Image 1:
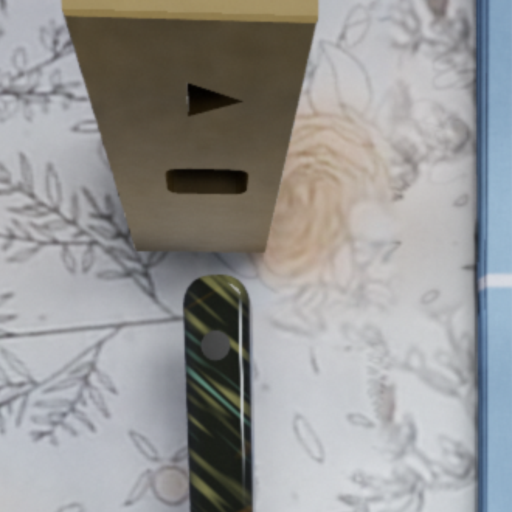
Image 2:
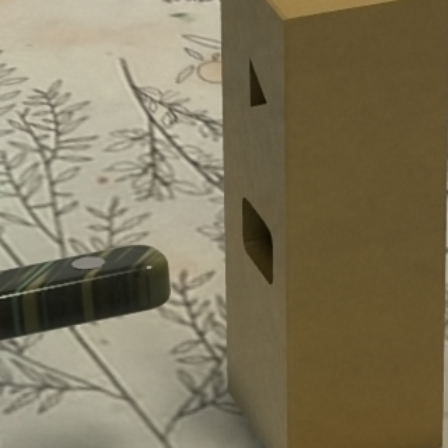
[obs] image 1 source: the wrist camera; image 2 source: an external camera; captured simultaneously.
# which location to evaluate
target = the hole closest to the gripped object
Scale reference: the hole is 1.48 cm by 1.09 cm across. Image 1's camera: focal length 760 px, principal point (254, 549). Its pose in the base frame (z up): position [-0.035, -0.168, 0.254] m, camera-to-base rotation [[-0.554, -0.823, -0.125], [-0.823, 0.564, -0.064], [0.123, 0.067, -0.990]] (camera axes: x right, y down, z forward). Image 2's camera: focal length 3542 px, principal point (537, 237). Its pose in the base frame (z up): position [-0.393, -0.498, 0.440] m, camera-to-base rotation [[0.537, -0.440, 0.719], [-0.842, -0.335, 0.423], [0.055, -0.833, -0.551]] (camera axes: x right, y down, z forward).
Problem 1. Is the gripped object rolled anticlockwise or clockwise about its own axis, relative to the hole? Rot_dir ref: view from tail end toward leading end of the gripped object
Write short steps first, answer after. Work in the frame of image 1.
Across its leading end, its midline runs from (192, 280) to (242, 277)
Matched to the hole, that would run from (192, 278) to (242, 278)
So it's rolled about 10° anticlockwise
So: anticlockwise
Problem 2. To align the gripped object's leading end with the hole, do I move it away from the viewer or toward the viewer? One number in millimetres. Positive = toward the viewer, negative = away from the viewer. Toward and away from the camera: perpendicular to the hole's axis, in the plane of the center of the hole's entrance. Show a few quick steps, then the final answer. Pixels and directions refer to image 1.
Image 1: leading end at (217, 278), hole at (207, 182)
Image 2: leading end at (165, 272), hole at (257, 240)
Let g be the gap along the axis, d the offset away from image 1's camera, and s the offset to the right in image 1
s ≈ 1.7 mm
In image 1 it looks 16.2 mm out along the axis: 0.93 g + 0.37 d = 16.2
In image 2 it looks 2.3 mm across the axis (down is positive): 0.85 d + 0.52 s = 2.3
Solving: g = 16.8 mm, d = 1.7 mm
So: 1.7
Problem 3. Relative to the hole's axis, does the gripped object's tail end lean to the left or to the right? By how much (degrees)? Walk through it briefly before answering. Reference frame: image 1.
Leading end at (217, 278)
30 mm back along its center line: (221, 441)
If it were straight, that would be at (219, 441)
The difference has a component of 2.3 px to the right
At about 5.31 px/mm, that's 2.3 / 5.31 = 0.4 mm
Its tail end leans asin(0.4 / 30) = 1° that way, so its leading end points to the left
So: right, 1 degree
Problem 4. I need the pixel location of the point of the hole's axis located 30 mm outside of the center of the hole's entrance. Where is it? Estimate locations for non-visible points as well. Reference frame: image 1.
(208, 349)
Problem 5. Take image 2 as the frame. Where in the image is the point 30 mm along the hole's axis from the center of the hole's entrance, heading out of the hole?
(85, 273)
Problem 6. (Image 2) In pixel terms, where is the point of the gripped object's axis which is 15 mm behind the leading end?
(79, 289)
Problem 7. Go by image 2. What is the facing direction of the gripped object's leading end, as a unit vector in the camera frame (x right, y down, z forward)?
[0.91, -0.19, 0.38]
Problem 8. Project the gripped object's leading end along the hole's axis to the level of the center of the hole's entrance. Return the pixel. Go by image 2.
(261, 253)
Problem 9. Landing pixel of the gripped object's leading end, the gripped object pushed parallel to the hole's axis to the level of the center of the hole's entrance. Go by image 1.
(216, 185)
